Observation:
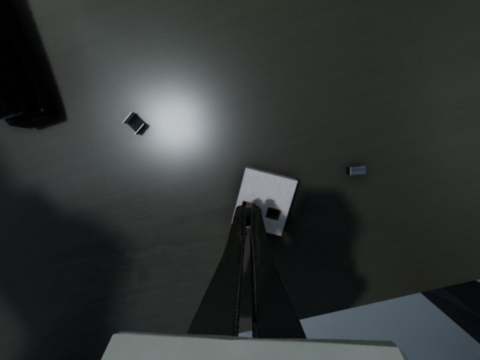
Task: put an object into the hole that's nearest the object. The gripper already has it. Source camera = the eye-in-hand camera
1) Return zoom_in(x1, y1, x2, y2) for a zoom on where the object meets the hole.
zoom_in(190, 150, 290, 250)
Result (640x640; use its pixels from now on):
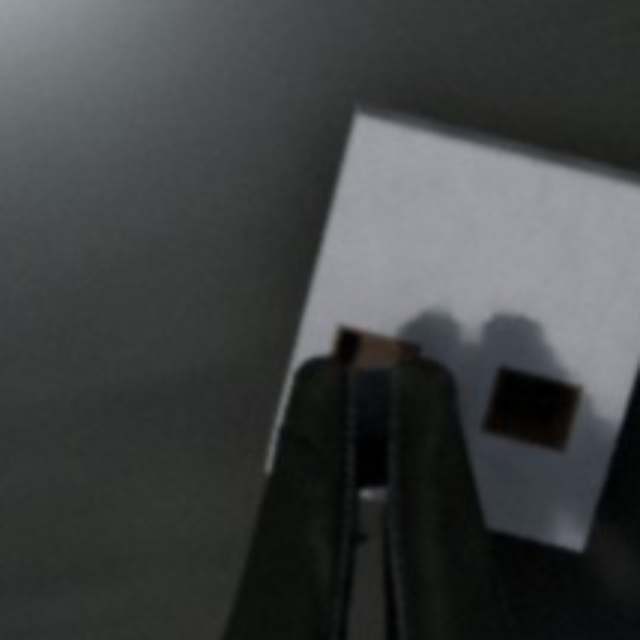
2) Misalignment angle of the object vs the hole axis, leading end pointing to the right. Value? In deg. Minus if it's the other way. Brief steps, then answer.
Leading end at (372, 390)
10 mm back along its center line: (371, 448)
If it were straight, that would be at (372, 423)
The difference has a component of 1.4 px to the left
At about 10.71 px/mm, that's 1.4 / 10.71 = 0.1 mm
Its back end leans asin(0.1 / 10) = 1° that way, so its leading end points to the right
Answer: 1
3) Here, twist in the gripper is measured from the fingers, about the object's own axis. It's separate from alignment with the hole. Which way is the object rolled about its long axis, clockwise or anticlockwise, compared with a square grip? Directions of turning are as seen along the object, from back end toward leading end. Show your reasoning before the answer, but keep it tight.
Across its leading end, its midline runs from (337, 395) to (408, 385)
Square in the fingers, that would run from (336, 389) to (409, 391)
So it's rolled about 12° anticlockwise
Answer: Anticlockwise
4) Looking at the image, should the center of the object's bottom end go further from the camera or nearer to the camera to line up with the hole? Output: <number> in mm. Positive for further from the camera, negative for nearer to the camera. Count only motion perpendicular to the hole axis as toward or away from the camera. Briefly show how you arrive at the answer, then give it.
Leading end at (372, 390), hole at (371, 368)
Gap along the axis ≈ 17.9 mm
Pushed straight in, it lands at (372, 340)
Its miss has a component of 27.8 px nearer to the camera
Scale that way ≈ 8.54 px/mm
Offset = 27.8 / 8.54 = 3.3 mm
Answer: 3.3
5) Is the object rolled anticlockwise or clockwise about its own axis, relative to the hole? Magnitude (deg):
25° anticlockwise
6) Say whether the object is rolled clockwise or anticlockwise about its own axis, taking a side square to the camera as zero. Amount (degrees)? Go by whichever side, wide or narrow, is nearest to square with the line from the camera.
11° anticlockwise
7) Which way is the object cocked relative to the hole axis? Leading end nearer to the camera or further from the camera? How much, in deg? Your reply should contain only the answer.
15° nearer
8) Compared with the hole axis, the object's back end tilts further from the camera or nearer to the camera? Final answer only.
Further
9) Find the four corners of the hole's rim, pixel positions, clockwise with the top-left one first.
(342, 329), (416, 348), (400, 406), (327, 387)
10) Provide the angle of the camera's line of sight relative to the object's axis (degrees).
33
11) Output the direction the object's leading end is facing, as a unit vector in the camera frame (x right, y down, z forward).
[0.04, -0.42, 0.91]
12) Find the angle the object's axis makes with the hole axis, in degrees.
15
